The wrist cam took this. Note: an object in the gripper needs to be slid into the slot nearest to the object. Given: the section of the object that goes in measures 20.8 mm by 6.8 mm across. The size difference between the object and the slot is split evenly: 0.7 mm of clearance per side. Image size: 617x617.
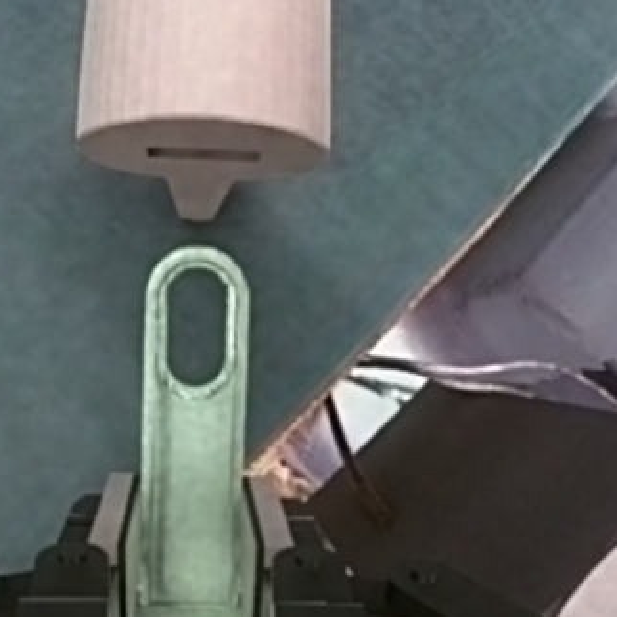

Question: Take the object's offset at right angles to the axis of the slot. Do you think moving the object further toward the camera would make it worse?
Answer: No
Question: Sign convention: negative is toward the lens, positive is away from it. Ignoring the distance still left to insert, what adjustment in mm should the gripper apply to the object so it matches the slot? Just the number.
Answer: -6.0
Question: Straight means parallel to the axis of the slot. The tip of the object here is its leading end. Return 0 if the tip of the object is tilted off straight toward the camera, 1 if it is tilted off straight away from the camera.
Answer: 0
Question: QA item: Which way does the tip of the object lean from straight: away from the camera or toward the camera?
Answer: The tip leans 10° toward the camera.
